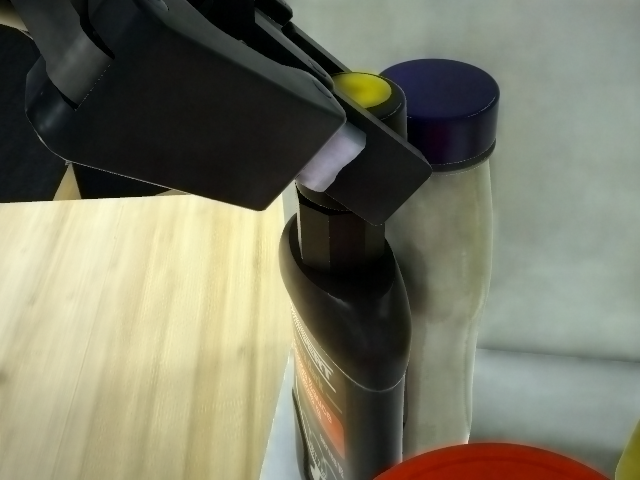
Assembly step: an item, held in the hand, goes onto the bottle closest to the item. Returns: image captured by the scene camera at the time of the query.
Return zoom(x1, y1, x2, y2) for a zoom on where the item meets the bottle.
zoom(250, 80, 440, 270)
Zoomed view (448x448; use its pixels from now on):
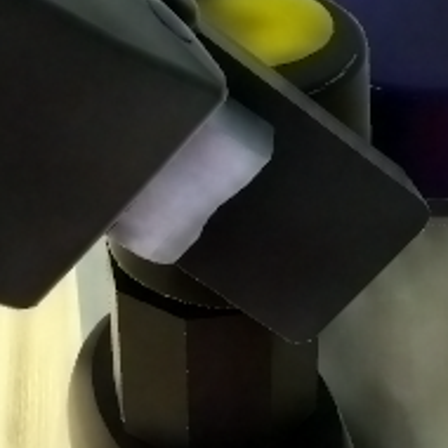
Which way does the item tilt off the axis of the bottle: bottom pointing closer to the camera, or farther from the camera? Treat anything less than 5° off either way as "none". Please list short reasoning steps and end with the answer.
Bottom at x=239, y=230
20 mm back along its center line: x=240, y=84
If it were straight, that would be at x=238, y=85
The difference has a component of 0.7 px farther from the camera
At about 4.56 px/mm, that's 0.7 / 4.56 = 0.2 mm
Its tail end leans asin(0.2 / 20) = 1° that way, so its bottom points closer to the camera
So: none
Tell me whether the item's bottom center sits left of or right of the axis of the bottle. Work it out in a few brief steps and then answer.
Bottom at x=239, y=230, bottle at x=211, y=253
Gap along the axis ≈ 2.4 mm
Pushed straight on, it lands at x=239, y=246
Its miss has a component of 27.9 px right
Scale that way ≈ 8.28 px/mm
Offset = 27.9 / 8.28 = 3.4 mm
So: right
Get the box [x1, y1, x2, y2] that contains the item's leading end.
[106, 158, 372, 310]
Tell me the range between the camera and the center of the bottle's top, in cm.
22.1 cm
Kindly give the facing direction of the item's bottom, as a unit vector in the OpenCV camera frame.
[0.02, 0.77, 0.63]
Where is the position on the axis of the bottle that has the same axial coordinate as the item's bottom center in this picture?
x=211, y=237
